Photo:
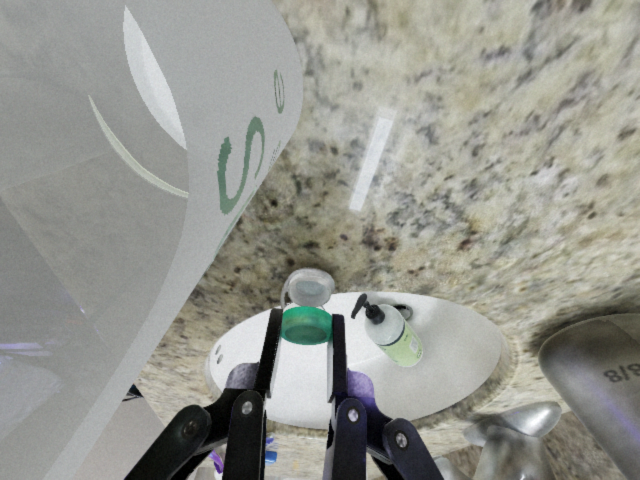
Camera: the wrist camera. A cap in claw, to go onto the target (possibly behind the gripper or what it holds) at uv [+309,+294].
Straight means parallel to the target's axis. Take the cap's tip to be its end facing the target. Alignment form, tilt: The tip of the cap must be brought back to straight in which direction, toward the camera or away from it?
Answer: The tip must be brought back 7° away from the camera.
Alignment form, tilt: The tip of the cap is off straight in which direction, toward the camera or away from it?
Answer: The tip is off straight by 7° toward the camera.
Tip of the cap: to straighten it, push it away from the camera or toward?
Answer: Away
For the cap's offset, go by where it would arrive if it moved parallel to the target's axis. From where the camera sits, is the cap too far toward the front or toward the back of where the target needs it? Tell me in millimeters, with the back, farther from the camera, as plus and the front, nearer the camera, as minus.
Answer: +7.3 mm
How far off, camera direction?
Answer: 7.3 mm too far from the camera.
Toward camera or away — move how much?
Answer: 7.3 mm toward the camera.
